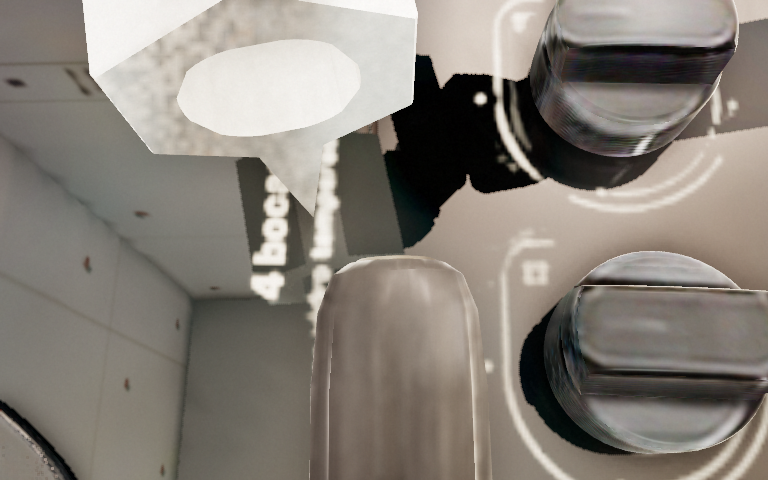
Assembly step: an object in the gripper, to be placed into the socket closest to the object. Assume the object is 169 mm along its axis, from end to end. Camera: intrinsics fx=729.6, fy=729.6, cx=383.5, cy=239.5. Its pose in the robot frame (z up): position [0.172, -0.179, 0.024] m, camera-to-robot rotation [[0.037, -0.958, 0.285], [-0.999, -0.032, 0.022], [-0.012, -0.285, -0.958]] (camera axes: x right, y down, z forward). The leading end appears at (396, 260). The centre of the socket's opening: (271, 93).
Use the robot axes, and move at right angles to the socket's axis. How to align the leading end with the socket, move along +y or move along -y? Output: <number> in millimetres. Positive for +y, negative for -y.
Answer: 13.5
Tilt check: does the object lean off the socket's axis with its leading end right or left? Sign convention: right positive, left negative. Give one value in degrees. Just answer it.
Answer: 11
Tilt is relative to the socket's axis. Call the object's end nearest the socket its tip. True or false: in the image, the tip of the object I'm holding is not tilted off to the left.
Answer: True
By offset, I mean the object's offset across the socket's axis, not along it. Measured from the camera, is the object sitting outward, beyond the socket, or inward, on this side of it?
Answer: Outward
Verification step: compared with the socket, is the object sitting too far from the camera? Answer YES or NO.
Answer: YES
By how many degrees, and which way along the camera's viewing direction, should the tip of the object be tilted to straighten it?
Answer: 8° away from the camera
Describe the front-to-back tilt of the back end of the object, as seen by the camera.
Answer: Leaning away from the camera
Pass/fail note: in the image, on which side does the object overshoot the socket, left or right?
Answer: Right
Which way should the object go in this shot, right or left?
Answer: It should go left.
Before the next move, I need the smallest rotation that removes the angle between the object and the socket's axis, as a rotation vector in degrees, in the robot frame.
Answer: [-2, 7, 11]
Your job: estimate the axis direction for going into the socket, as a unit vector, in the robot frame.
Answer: [0.97, 0.24, 0.00]
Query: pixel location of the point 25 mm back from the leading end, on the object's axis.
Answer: (399, 429)
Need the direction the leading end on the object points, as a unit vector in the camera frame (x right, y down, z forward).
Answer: [-0.02, -0.99, 0.16]
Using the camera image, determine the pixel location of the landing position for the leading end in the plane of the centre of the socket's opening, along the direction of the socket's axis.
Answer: (359, 90)
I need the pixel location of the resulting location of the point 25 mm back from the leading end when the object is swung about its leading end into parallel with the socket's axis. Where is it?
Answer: (432, 426)
